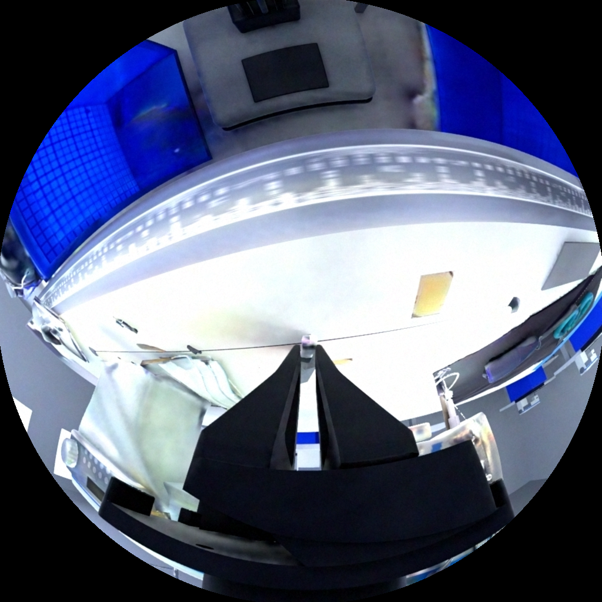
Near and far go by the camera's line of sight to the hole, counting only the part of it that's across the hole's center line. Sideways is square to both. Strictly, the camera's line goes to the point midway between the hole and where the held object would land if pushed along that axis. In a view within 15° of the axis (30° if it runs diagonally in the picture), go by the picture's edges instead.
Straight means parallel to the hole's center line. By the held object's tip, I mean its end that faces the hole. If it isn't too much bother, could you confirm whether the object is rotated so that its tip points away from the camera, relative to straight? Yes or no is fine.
Yes
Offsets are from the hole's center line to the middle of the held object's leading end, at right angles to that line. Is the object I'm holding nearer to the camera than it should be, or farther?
It's farther than it should be.
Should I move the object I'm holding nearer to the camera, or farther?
I should move it nearer.
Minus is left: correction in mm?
1 mm
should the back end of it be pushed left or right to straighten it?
right
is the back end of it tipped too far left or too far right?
left
